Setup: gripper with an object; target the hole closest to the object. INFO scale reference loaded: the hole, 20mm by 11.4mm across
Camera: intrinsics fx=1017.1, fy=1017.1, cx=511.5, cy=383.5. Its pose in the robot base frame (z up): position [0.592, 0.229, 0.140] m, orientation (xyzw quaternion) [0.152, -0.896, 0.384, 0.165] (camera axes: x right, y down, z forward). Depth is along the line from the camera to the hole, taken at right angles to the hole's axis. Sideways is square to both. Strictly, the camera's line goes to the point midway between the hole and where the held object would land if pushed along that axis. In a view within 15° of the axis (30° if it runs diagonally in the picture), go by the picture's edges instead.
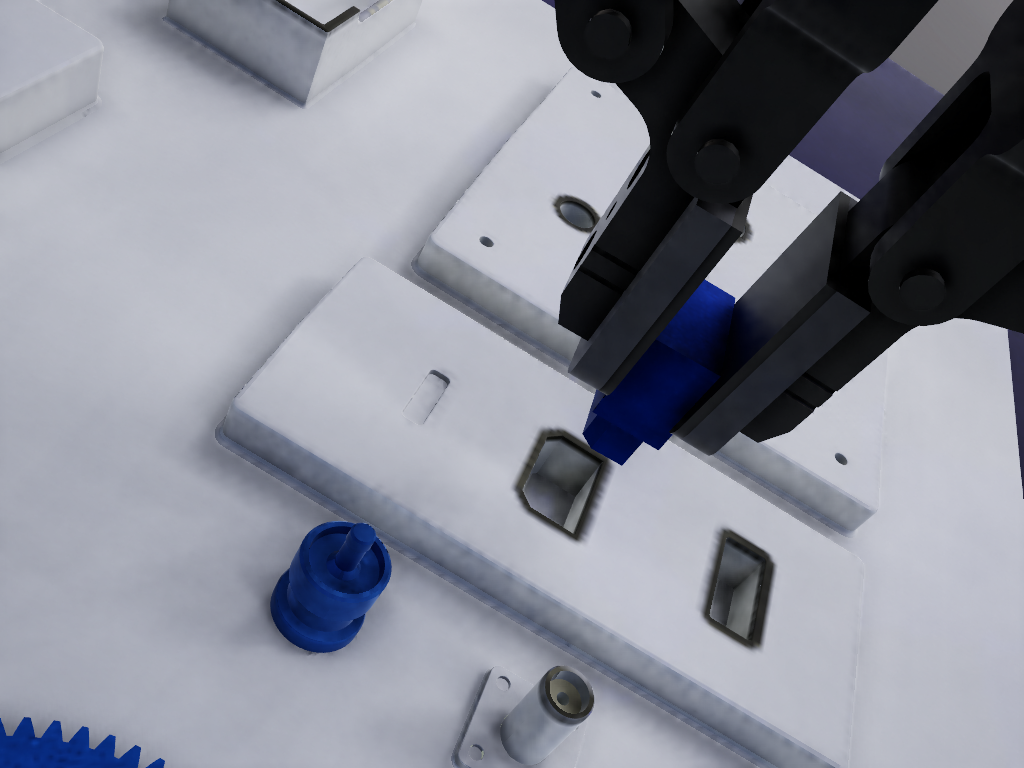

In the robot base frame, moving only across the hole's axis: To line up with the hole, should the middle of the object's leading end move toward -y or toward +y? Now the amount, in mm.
-y, 3 mm
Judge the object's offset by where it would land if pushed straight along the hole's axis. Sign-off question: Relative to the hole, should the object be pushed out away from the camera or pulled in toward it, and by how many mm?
Out away from the camera, 3 mm
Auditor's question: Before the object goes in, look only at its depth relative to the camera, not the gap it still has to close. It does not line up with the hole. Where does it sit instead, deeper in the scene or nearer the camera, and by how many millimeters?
Nearer the camera, 3 mm
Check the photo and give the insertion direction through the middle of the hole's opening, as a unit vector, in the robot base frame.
[0.00, 0.00, -1.00]
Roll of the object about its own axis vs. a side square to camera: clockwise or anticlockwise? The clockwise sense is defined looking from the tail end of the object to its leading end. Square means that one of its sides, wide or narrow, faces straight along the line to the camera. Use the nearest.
anticlockwise
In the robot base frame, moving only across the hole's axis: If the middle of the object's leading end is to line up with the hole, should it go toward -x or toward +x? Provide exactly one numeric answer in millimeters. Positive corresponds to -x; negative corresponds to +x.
1
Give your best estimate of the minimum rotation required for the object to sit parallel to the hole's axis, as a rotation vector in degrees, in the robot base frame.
[0, 1, 0]
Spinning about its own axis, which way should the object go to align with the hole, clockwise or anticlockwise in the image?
It should go clockwise.
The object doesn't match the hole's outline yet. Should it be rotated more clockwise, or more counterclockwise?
It should be rotated more clockwise.
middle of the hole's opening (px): (562, 479)
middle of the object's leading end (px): (610, 421)
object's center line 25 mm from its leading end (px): (692, 318)
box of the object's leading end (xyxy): [583, 385, 638, 466]
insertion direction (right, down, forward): [-0.41, 0.64, 0.65]
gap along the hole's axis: 19 mm
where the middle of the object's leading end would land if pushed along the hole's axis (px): (558, 488)
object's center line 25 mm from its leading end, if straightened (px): (690, 317)
